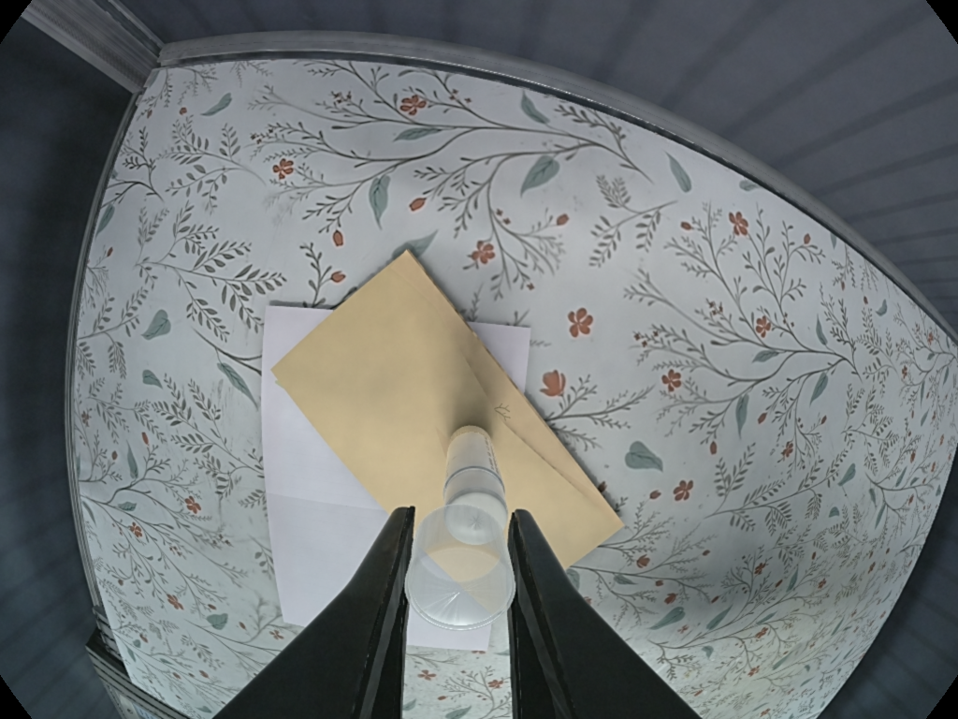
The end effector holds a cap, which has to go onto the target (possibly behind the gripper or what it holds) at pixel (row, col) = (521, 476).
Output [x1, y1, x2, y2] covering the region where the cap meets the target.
[350, 390, 620, 660]
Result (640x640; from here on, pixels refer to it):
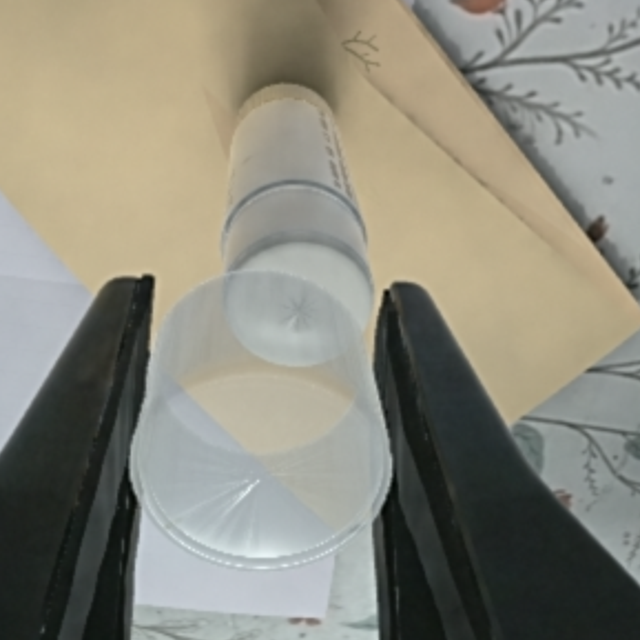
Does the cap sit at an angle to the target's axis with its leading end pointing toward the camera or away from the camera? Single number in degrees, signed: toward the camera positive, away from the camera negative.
-6
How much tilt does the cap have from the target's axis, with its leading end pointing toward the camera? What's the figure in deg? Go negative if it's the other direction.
-6
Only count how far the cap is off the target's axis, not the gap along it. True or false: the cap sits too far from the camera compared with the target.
False
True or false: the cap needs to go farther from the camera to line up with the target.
True
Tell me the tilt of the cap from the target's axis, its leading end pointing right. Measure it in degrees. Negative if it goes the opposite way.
-1
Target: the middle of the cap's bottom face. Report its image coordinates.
[259, 367]
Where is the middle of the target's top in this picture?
[299, 311]
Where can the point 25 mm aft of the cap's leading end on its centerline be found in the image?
[261, 476]
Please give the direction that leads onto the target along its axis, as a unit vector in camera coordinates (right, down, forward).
[-0.04, -0.08, 1.00]
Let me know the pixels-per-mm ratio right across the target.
6.7
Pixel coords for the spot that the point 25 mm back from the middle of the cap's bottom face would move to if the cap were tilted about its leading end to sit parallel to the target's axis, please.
[260, 496]
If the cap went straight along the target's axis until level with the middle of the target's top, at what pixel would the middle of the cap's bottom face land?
[260, 271]
